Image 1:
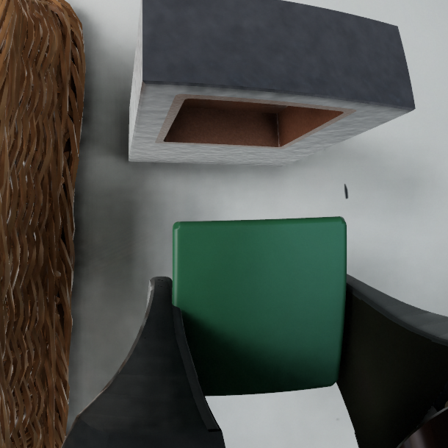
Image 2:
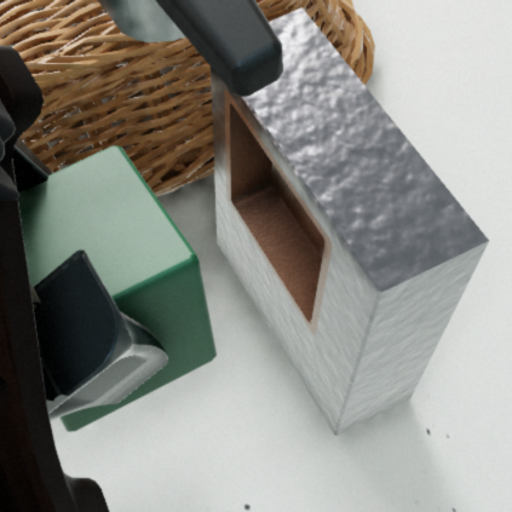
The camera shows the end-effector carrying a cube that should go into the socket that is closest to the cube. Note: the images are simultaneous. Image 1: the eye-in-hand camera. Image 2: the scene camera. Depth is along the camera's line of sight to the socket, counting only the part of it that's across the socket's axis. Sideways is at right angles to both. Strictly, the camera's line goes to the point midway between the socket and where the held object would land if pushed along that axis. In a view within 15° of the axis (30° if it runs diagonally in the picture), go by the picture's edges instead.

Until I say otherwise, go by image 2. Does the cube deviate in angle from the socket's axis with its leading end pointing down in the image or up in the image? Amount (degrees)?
Up, 1°
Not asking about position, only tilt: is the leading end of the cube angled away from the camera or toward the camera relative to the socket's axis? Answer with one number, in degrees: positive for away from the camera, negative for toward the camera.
1
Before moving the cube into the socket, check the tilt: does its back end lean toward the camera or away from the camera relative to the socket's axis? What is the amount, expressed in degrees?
Toward, 1°
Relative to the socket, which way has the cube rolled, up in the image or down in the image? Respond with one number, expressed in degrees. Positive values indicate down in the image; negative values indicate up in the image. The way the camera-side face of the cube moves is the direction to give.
-9
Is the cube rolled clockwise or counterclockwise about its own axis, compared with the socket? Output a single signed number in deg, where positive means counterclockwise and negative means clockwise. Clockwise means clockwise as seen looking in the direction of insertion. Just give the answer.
9
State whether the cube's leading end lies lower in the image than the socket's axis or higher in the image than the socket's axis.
Higher
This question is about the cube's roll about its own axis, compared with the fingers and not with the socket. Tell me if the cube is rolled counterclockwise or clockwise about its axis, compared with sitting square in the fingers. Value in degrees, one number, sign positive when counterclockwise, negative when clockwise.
10
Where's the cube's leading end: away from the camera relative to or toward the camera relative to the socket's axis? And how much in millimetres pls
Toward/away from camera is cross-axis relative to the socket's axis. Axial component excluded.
Toward, 3.9 mm
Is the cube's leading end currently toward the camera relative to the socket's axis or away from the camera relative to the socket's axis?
Toward
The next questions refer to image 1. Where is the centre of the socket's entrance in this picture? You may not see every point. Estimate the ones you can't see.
[244, 127]
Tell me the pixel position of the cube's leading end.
[247, 221]
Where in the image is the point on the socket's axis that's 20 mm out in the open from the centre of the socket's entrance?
[245, 184]
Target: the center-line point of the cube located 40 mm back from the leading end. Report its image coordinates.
[245, 340]
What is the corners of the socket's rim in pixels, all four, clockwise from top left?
[185, 98], [345, 111], [280, 147], [162, 141]
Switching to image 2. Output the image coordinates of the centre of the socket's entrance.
[271, 217]
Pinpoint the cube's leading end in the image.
[169, 251]
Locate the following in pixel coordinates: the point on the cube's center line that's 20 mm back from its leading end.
[107, 282]
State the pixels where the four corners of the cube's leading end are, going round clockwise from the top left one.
[118, 140], [200, 257], [219, 359], [146, 247]
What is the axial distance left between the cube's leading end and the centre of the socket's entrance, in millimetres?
32.7 mm
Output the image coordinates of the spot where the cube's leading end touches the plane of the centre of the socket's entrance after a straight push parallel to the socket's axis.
[270, 205]
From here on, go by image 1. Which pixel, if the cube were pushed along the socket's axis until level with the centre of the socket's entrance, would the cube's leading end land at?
[245, 123]
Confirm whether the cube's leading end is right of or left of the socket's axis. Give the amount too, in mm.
Right, 0.5 mm
